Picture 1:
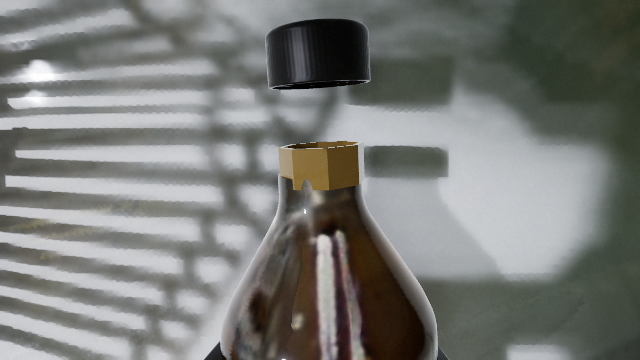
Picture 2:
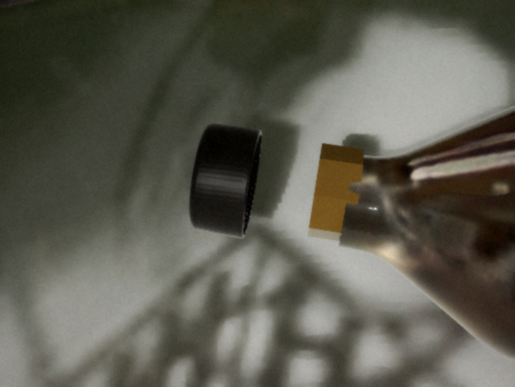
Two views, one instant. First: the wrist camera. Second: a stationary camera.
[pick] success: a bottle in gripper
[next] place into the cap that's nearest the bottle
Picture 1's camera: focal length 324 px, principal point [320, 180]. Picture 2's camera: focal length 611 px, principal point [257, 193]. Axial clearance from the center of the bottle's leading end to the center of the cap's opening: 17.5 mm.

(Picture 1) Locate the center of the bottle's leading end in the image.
[321, 143]
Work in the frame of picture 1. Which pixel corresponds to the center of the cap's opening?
[319, 84]
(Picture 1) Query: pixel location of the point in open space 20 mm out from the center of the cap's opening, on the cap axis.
[323, 150]
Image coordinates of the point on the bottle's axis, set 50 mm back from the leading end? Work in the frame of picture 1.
[330, 296]
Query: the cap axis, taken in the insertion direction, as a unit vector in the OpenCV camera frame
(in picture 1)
[-0.06, -0.98, -0.21]
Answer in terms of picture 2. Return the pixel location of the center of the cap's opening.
[251, 184]
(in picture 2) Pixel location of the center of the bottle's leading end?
[314, 189]
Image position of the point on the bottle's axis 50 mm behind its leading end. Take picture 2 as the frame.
[500, 217]
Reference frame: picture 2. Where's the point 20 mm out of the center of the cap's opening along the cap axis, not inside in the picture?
[321, 196]
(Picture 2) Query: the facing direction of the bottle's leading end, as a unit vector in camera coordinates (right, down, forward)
[-0.98, -0.15, 0.11]
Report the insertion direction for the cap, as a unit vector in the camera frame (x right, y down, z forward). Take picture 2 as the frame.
[-0.98, -0.16, 0.08]
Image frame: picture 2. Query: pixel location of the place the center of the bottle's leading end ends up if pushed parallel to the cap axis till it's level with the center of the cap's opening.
[251, 179]
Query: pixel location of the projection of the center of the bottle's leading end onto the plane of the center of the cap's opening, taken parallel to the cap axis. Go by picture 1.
[317, 83]
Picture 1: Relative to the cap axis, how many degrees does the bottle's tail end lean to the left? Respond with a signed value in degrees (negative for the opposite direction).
0
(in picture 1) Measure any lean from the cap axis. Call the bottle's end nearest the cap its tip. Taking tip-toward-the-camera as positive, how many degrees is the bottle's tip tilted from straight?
-2 degrees
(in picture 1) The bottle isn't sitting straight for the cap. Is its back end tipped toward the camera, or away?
Toward
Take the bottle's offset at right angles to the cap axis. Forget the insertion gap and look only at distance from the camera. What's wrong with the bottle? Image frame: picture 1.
Too close to the camera.
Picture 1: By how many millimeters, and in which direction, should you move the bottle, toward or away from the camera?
3 mm away from the camera
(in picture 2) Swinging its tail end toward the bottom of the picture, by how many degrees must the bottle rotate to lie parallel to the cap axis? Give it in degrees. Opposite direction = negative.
1
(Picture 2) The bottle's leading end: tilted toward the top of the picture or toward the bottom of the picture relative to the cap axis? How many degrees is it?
Down, 1 degree
